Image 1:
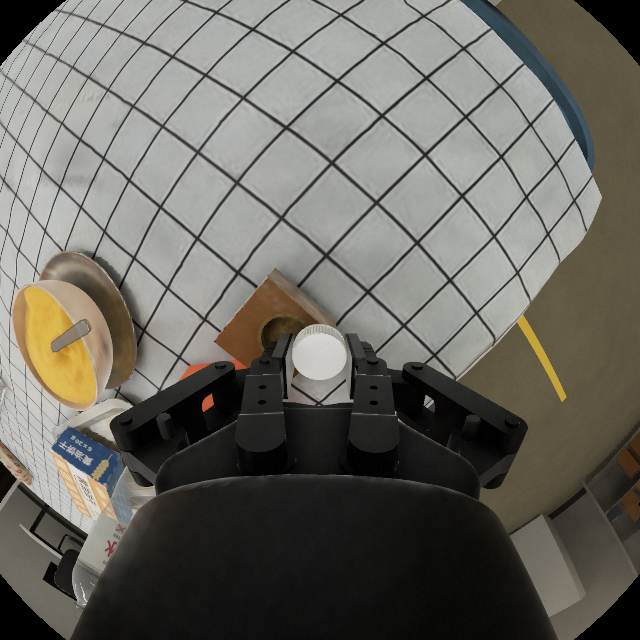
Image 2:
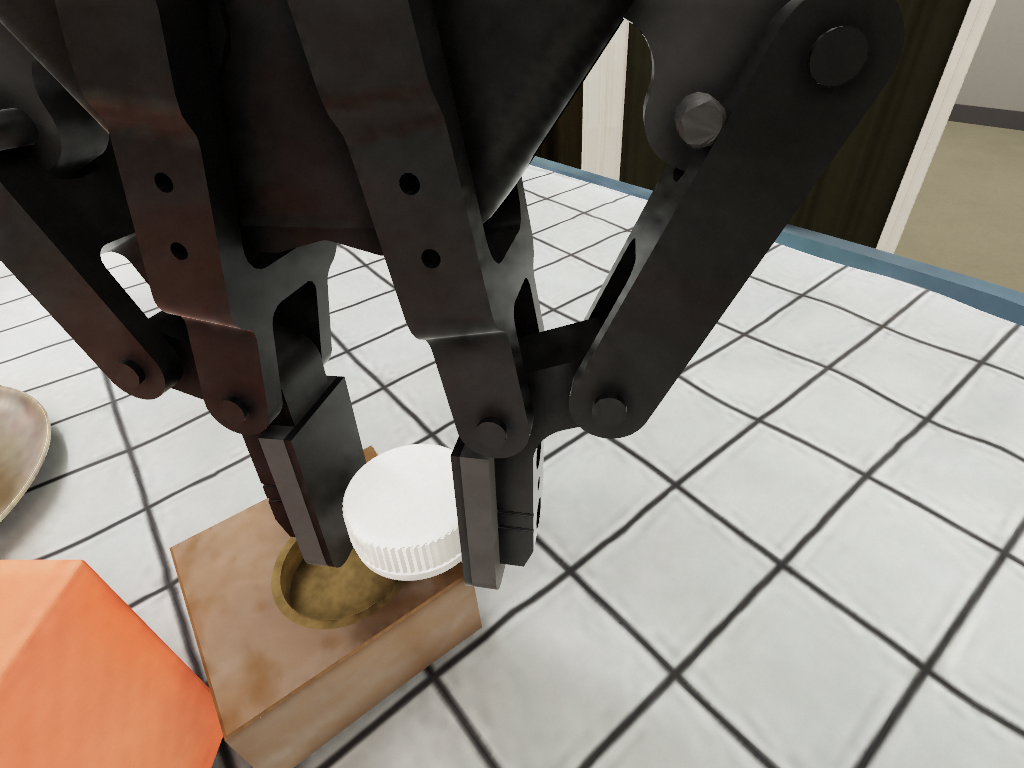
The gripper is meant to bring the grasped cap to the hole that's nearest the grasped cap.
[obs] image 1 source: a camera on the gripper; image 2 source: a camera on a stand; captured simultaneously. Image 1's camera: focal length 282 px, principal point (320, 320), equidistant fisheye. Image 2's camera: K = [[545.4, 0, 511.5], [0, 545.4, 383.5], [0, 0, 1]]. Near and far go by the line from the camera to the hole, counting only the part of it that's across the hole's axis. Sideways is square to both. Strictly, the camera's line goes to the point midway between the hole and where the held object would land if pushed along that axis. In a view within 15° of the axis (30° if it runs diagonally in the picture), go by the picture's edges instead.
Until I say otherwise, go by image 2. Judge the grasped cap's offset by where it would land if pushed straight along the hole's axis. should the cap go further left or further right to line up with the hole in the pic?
further left
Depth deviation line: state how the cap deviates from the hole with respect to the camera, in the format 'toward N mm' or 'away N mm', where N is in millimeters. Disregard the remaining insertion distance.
toward 10.4 mm
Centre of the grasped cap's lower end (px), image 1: (319, 347)
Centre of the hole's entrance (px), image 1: (285, 339)
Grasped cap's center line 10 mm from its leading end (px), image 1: (319, 356)
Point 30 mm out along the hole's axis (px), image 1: (279, 365)
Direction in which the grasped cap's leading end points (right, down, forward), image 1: [0.00, -0.36, 0.93]
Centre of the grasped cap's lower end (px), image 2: (419, 524)
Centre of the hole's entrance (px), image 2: (344, 560)
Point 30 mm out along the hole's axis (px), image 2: (308, 479)
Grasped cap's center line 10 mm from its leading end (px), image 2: (412, 494)
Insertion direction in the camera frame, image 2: [0.06, 0.77, 0.63]
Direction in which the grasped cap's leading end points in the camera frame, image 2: [0.05, 0.79, 0.61]
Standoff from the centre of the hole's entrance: 14.8 mm
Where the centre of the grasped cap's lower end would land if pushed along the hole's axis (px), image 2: (429, 561)
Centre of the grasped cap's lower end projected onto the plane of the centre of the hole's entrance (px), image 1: (319, 335)
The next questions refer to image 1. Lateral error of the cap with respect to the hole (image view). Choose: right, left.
Right
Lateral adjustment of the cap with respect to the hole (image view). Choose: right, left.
Left
